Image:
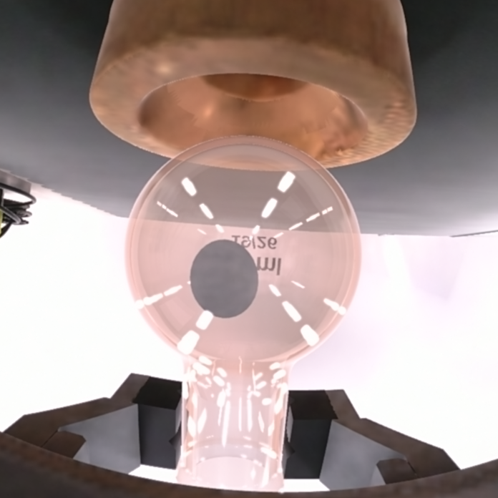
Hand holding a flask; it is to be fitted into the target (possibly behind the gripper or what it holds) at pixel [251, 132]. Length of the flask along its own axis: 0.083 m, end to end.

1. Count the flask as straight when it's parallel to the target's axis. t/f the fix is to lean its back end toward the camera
true

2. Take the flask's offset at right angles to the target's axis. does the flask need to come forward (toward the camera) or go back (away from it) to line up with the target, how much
back, 6 mm

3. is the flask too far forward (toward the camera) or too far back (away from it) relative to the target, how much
too far forward, 6 mm

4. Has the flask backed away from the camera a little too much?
No
